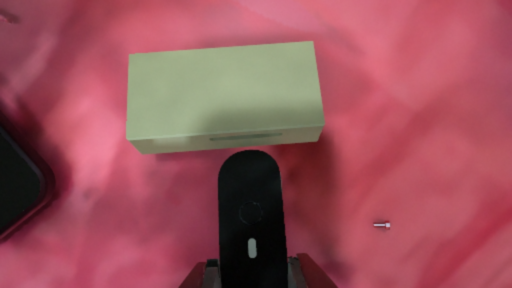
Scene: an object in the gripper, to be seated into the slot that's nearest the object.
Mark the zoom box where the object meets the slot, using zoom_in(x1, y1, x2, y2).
zoom_in(90, 68, 310, 288)
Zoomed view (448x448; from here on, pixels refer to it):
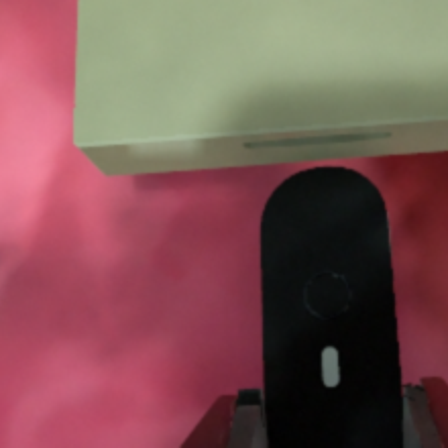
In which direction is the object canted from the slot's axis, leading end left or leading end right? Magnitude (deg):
Right, 1 degree
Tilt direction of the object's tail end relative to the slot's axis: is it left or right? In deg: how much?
Left, 1 degree
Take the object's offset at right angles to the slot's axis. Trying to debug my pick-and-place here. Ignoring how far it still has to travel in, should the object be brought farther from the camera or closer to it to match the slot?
Closer
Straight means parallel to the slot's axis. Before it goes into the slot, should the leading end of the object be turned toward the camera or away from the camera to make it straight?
toward
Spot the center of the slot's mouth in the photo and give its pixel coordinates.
(317, 140)
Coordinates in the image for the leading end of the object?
(320, 168)
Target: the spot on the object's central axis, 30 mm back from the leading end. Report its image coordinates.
(332, 394)
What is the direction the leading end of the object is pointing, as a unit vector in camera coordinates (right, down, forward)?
[-0.06, -0.93, 0.35]
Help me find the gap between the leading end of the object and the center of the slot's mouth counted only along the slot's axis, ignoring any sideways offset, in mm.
1.1 mm
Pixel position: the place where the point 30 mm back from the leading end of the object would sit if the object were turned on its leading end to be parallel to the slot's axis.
(337, 394)
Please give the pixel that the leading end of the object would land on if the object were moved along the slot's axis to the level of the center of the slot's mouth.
(320, 160)
